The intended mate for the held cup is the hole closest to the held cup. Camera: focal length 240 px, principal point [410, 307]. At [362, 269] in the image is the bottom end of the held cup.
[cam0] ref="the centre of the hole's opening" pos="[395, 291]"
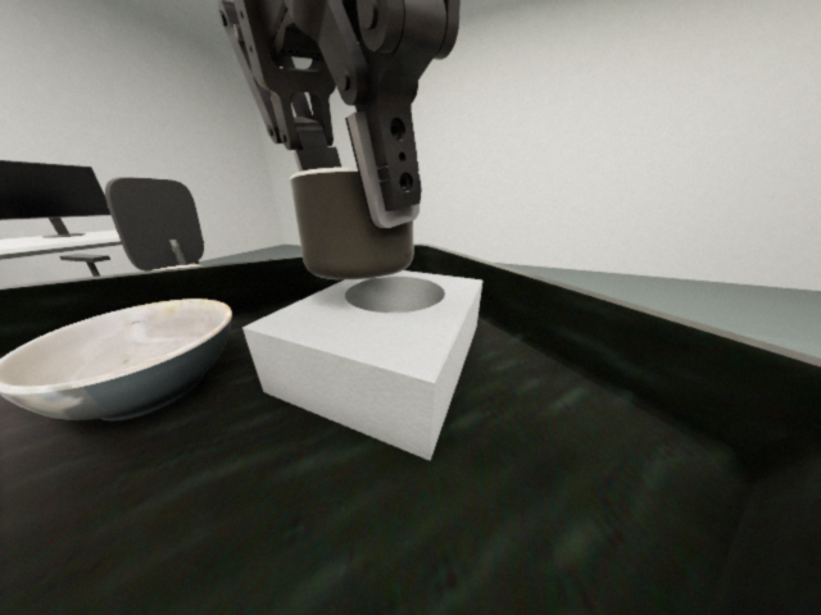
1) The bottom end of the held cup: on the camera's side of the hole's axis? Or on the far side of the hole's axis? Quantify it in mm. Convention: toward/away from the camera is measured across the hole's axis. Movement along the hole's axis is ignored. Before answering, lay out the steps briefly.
Lower end at [362, 269], hole at [395, 291]
Gap along the axis ≈ 14.3 mm
Pushed straight in, it lands at [364, 293]
Its miss has a component of 1.0 px towards the camera
Scale that way ≈ 0.62 px/mm
Offset = 1.0 / 0.62 = 1.6 mm
Answer: Camera's side, 1.6 mm

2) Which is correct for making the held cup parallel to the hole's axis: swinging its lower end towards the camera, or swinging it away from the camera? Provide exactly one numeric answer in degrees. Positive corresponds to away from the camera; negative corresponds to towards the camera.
4
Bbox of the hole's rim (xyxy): [345, 276, 445, 312]
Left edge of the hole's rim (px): [344, 293]
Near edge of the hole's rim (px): [400, 312]
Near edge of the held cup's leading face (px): [358, 280]
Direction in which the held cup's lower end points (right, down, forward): [0.03, 0.94, 0.35]
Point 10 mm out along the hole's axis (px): [395, 274]
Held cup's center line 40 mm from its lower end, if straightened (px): [355, 187]
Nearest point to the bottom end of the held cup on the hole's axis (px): [395, 267]
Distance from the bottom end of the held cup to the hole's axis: 18.2 mm
